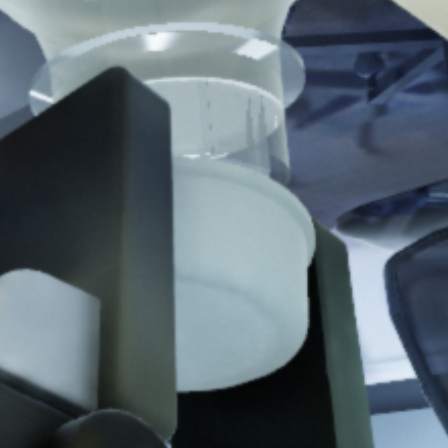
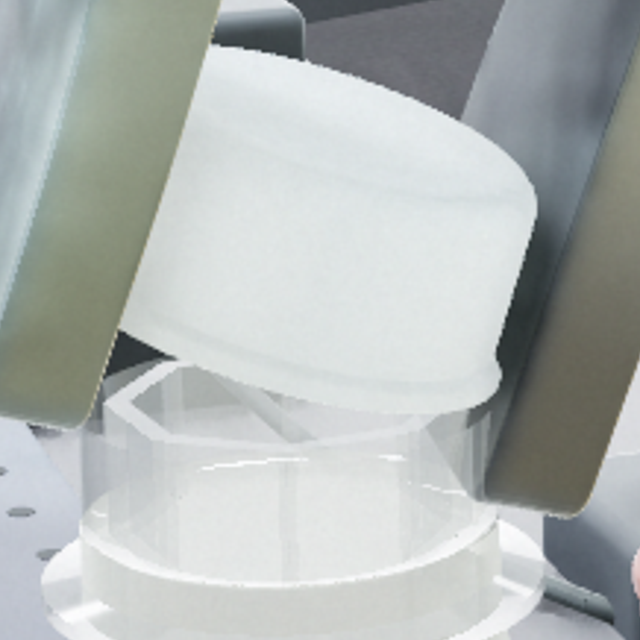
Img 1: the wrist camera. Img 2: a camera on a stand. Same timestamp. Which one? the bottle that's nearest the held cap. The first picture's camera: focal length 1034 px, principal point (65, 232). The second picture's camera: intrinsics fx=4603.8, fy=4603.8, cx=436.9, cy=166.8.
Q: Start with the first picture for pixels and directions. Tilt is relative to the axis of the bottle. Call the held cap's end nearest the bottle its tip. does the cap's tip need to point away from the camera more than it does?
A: no

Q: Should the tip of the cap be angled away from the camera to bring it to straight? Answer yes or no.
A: no

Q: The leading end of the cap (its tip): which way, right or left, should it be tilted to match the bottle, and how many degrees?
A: Left, 5°

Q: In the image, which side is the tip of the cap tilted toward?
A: Right

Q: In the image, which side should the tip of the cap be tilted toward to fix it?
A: Left

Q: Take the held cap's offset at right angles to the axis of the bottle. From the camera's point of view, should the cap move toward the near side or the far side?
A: Toward the near side.

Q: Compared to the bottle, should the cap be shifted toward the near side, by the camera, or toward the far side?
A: Toward the near side, 0.8 mm.

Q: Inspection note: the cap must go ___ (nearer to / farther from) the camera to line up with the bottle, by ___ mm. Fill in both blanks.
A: Nearer to, 0.8 mm
